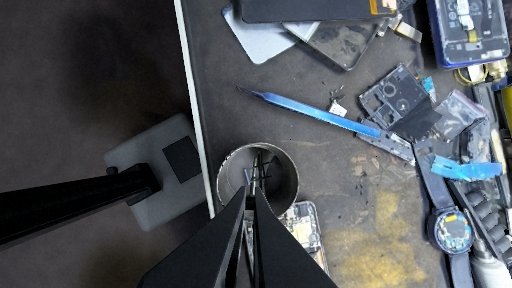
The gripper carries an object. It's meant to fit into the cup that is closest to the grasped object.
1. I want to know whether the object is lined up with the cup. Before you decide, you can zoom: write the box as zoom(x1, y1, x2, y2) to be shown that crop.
zoom(130, 108, 310, 288)
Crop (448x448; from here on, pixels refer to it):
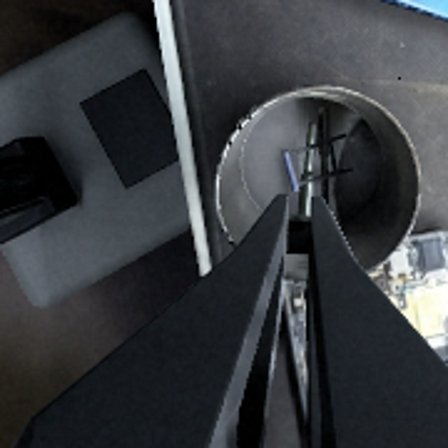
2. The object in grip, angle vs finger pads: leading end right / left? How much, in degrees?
Can't tell exactly from this view: probably between 16° left and 17° right. A closer look or another angle would help.
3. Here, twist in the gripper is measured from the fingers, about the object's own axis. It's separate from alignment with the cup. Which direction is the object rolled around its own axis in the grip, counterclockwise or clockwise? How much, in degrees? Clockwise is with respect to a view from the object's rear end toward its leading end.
clockwise, 1°
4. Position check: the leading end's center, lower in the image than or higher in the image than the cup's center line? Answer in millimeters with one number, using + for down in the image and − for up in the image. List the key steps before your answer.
Leading end at (298, 230), cup at (319, 186)
Gap along the axis ≈ 1.4 mm
Pushed straight in, it lands at (298, 229)
Its miss has a component of 42.7 px down in the image
Scale that way ≈ 3.65 px/mm
Offset = 42.7 / 3.65 = 11.7 mm
So: 11.7
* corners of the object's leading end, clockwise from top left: (286, 214), (313, 215), (311, 247), (284, 246)
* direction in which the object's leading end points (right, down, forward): [-0.05, 0.02, 1.00]
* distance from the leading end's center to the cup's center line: 13.0 mm
